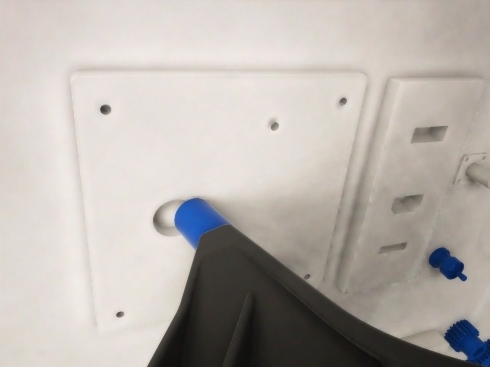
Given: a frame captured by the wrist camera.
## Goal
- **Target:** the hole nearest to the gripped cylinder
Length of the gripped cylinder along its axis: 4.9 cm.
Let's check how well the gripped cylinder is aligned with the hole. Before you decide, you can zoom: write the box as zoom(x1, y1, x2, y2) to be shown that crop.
zoom(120, 150, 240, 270)
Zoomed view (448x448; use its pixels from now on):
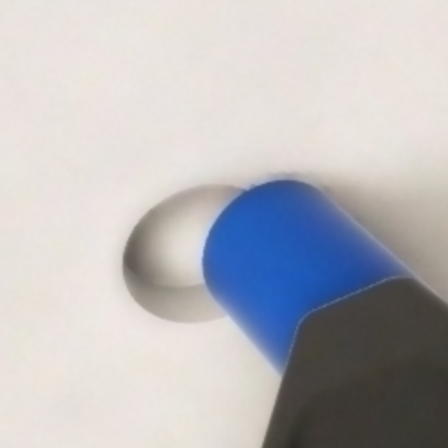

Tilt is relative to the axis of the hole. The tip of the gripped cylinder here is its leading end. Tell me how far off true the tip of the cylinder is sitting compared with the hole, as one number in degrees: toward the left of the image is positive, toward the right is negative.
10°

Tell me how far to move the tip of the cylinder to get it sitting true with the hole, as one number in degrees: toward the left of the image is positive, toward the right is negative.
-10°

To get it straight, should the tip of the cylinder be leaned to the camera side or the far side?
Lean it 4° to the camera side.
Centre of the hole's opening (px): (205, 256)
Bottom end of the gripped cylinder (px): (272, 248)
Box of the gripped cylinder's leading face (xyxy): [200, 178, 341, 317]
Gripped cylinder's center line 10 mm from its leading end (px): (311, 288)
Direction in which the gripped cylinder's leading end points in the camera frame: [-0.49, -0.33, 0.81]
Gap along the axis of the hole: 2.4 mm
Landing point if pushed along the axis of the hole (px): (266, 236)
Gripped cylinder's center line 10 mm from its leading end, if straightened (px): (298, 302)
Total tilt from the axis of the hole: 11°
